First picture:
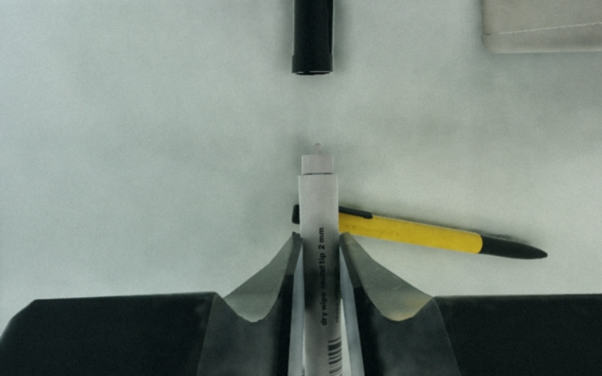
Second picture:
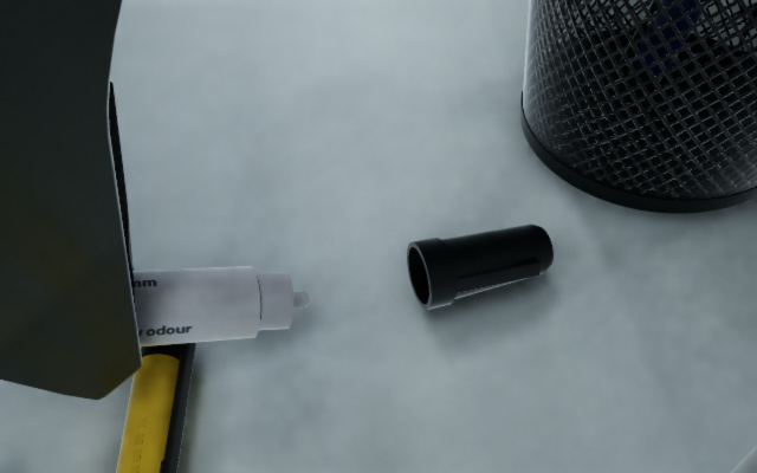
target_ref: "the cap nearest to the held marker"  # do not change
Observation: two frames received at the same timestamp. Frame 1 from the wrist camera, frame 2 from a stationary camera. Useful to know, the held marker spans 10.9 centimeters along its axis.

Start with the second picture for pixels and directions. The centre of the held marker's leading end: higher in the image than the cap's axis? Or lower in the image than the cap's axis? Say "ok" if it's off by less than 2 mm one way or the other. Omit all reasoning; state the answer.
ok

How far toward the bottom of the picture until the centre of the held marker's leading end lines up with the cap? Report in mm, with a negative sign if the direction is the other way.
0.4

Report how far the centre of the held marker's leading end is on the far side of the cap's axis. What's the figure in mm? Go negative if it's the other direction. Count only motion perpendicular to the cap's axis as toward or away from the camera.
-2.6

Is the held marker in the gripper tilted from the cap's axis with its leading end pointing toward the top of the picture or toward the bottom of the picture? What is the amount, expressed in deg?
Down, 9°

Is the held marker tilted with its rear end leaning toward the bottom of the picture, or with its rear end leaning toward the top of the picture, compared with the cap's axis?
Up

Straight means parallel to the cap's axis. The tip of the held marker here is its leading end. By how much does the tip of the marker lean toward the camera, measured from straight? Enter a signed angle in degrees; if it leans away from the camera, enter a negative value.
-11°
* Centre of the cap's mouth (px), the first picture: [312, 73]
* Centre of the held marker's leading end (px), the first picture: [317, 142]
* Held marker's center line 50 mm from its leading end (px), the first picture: [321, 267]
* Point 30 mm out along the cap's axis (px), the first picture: [314, 149]
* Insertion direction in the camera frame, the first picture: [-0.03, -0.97, -0.24]
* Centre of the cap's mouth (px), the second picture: [418, 275]
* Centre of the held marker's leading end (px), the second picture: [309, 299]
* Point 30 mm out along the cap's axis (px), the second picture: [295, 304]
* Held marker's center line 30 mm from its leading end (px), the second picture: [171, 307]
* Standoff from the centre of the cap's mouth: 26.9 mm
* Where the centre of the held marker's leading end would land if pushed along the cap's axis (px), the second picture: [421, 273]
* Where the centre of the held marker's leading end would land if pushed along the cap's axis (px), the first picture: [316, 72]
